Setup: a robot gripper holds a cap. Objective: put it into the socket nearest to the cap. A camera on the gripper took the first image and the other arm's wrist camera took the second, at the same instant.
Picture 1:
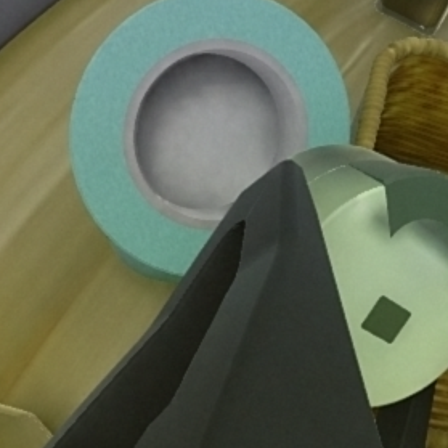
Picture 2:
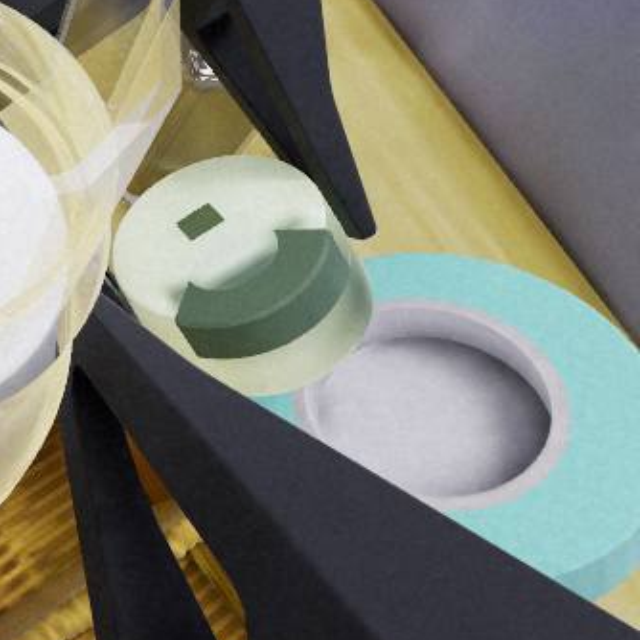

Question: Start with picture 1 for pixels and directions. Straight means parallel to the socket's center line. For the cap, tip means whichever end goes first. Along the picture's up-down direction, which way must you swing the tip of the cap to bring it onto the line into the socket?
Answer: Downward

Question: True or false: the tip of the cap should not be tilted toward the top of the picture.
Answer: True

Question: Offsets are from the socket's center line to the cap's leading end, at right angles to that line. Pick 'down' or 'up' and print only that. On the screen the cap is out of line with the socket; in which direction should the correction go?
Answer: up

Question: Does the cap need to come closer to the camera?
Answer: Yes.

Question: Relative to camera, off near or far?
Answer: Far

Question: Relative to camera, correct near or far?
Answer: Near
